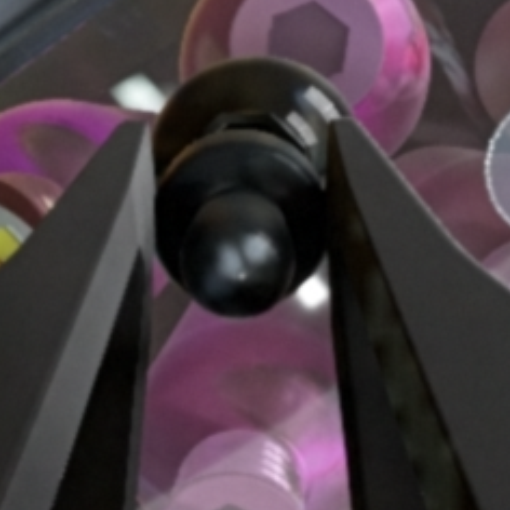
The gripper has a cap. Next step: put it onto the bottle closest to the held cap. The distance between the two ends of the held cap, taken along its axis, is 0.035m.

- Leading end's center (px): (241, 208)
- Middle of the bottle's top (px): (244, 171)
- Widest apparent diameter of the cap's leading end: 167 px
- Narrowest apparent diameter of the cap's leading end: 158 px
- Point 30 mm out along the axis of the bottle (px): (225, 187)
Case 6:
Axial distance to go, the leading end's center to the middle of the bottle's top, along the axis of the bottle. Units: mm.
Unclear when looking along the axis: probably 0 to 3 mm. A side view would settle it.
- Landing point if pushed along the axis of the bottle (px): (241, 207)
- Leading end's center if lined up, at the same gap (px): (244, 172)
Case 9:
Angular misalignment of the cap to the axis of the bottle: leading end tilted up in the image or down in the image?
Up
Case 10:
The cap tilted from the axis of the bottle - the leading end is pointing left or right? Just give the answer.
Left
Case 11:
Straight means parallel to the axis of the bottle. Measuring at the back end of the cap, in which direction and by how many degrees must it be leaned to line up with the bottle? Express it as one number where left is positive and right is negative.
+3.2°
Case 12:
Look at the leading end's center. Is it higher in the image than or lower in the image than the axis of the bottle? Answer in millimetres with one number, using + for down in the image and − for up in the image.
+5
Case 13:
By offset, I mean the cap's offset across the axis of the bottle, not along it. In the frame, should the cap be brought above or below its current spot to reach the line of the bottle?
Above
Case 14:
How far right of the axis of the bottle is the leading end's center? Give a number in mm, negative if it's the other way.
0
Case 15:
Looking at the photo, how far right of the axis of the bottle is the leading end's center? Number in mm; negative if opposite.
0
